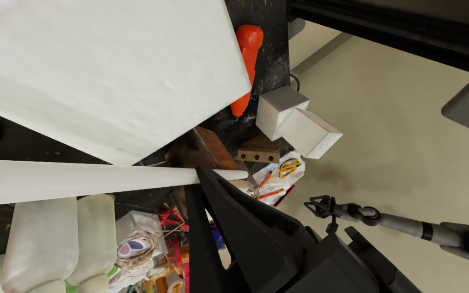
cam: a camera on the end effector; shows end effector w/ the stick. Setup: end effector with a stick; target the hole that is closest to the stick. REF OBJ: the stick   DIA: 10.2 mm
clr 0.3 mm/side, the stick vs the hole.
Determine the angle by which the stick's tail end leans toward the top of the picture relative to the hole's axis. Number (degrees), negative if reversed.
14
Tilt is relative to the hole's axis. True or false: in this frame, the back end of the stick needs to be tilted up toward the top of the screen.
False
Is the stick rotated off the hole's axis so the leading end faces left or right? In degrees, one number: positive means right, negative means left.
9
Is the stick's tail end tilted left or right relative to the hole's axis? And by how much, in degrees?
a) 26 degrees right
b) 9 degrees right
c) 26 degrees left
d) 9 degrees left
d
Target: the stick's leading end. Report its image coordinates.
[244, 174]
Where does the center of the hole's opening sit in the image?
[256, 157]
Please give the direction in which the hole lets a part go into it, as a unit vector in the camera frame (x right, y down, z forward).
[0.21, -0.10, 0.97]
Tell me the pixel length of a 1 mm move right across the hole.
0.5
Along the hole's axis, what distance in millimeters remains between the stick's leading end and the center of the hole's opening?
Can't tell exactly from nearly end-on: roughly 124 to 161 mm. A side view would help.
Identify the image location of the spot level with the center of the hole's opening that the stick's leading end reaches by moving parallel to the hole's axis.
[254, 157]
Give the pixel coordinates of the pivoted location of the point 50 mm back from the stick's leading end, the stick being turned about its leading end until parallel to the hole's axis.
[238, 186]
